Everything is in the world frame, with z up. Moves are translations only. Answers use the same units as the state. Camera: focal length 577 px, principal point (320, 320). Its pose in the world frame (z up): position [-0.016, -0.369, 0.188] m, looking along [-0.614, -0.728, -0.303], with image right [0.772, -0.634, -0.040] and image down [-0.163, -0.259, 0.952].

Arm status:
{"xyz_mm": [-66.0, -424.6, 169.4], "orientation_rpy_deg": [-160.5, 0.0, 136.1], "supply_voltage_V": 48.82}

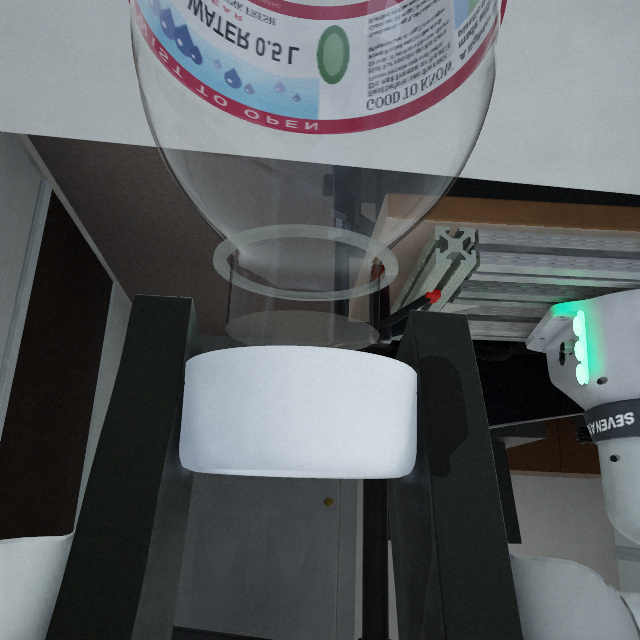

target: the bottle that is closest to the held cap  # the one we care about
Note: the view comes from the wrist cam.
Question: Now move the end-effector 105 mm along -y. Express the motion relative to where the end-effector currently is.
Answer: [0.0, -105.0, 0.0]
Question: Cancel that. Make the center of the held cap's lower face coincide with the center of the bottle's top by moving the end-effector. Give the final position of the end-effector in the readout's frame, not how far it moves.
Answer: [-74.2, -433.7, 160.9]
